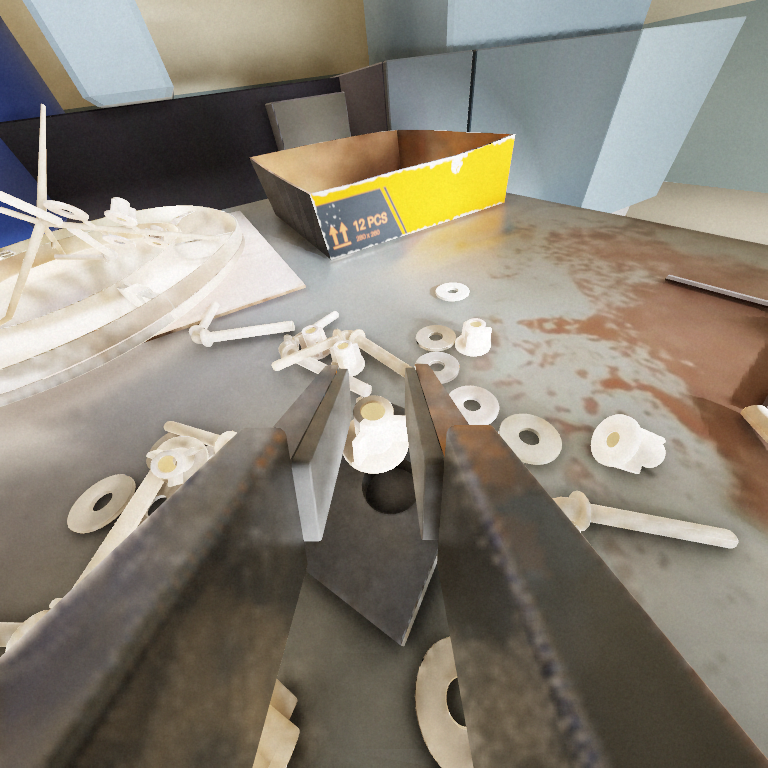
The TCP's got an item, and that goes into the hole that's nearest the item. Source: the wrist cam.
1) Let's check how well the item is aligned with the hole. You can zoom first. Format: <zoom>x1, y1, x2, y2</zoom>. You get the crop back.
<zoom>290, 390, 470, 570</zoom>
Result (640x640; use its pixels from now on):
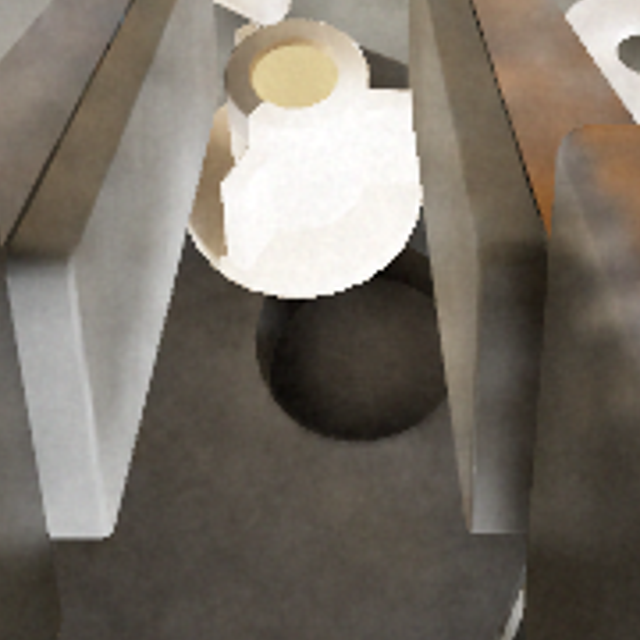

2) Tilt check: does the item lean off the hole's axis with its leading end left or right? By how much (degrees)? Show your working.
Leading end at (301, 186)
10 mm back along its center line: (298, 128)
If it were straight, that would be at (287, 128)
The difference has a component of 10.6 px right
At about 10.79 px/mm, that's 10.6 / 10.79 = 1.0 mm
Its tail end leans asin(1.0 / 10) = 6° that way, so its leading end points left
So: left, 6°

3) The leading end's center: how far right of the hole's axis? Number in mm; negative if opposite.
-2.6

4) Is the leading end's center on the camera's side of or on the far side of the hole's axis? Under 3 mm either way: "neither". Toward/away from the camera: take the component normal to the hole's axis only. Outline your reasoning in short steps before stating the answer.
Leading end at (301, 186), hole at (359, 331)
Gap along the axis ≈ 26.4 mm
Pushed straight in, it lands at (331, 305)
Its miss has a component of 32.7 px away from the camera
Scale that way ≈ 8.08 px/mm
Offset = 32.7 / 8.08 = 4.0 mm
So: far side

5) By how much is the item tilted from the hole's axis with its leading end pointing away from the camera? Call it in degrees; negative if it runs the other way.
1

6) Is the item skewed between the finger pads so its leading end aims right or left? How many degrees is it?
left, 1°
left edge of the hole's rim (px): (256, 357)
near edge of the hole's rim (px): (385, 438)
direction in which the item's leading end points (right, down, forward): [0.01, 0.69, 0.72]
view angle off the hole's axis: 25°
